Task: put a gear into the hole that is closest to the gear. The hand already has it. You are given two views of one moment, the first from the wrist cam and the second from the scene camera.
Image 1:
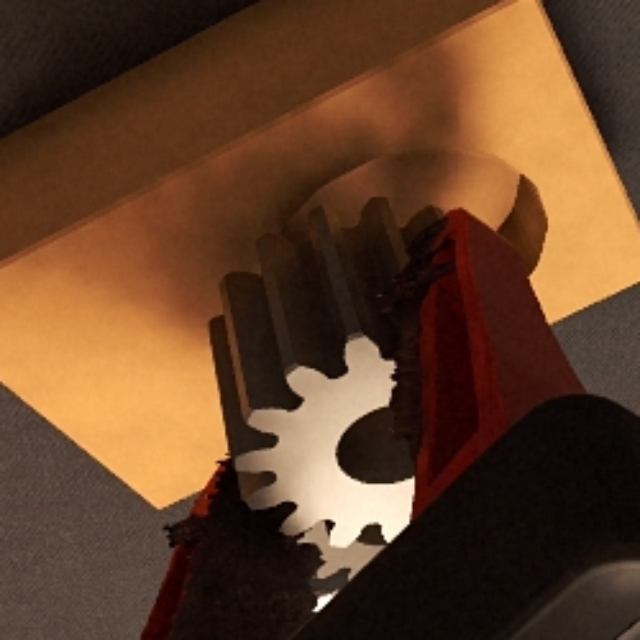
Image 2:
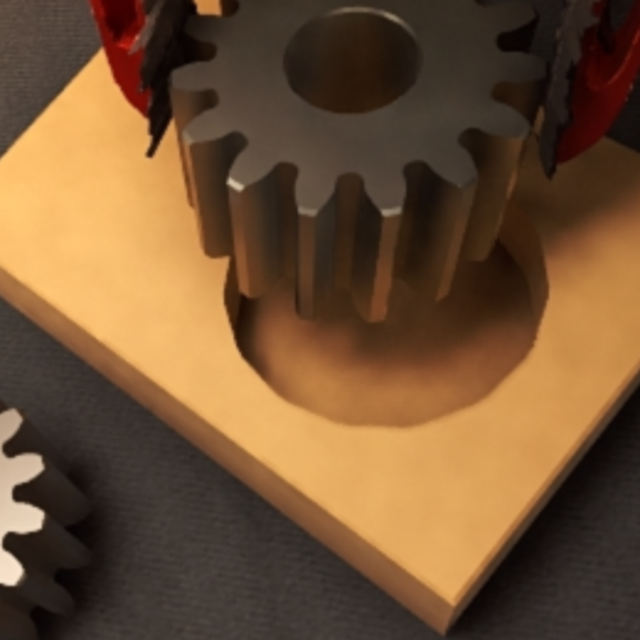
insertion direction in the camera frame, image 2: [0.25, 0.37, 0.89]
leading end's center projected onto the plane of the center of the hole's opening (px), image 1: (341, 266)
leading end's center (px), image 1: (354, 310)
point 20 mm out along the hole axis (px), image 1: (445, 357)
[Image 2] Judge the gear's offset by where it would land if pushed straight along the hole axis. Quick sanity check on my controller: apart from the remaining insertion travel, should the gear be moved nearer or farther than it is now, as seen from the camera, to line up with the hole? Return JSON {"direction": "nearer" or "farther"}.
{"direction": "nearer"}
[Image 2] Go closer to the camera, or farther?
Closer.
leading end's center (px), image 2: (343, 187)
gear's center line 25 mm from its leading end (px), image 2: (352, 62)
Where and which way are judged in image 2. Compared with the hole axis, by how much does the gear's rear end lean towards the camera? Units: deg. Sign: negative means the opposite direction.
-3
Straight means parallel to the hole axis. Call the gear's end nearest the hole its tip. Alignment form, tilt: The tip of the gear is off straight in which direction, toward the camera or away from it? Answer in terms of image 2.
The tip is off straight by 3° toward the camera.
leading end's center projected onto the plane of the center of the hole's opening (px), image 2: (345, 221)
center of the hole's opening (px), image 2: (379, 280)
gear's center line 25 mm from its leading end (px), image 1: (393, 441)
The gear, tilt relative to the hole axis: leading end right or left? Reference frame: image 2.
left
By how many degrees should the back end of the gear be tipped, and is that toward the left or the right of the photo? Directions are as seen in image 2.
4°, toward the left.
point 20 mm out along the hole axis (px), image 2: (378, 207)
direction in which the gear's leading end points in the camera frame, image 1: [-0.21, -0.59, 0.78]
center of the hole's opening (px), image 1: (410, 257)
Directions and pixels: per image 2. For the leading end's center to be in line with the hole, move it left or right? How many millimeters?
right, 4.3 mm
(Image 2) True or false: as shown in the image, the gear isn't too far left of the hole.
False
